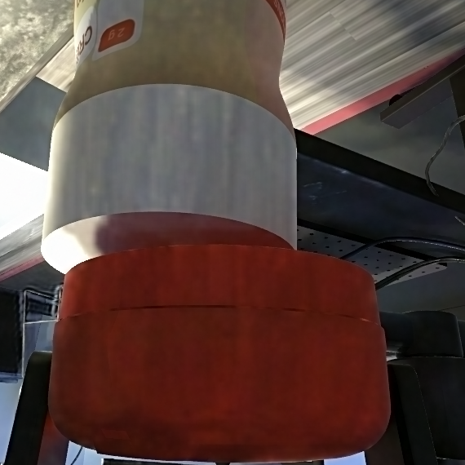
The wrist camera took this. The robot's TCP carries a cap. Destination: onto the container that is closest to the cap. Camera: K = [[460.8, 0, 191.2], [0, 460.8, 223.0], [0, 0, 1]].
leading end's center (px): [216, 287]
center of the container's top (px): [169, 265]
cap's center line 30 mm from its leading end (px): [216, 420]
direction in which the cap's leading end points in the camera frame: [0.02, -0.94, 0.34]
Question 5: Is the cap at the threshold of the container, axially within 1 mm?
no
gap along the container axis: 7.4 mm
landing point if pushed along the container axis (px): [216, 259]
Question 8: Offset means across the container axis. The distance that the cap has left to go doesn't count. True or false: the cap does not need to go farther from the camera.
False
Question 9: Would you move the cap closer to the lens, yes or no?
No
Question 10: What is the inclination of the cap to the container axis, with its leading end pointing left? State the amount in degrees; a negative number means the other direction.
1
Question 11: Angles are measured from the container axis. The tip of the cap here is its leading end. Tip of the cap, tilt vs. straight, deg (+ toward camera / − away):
4°
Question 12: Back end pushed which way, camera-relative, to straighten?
Toward the camera.
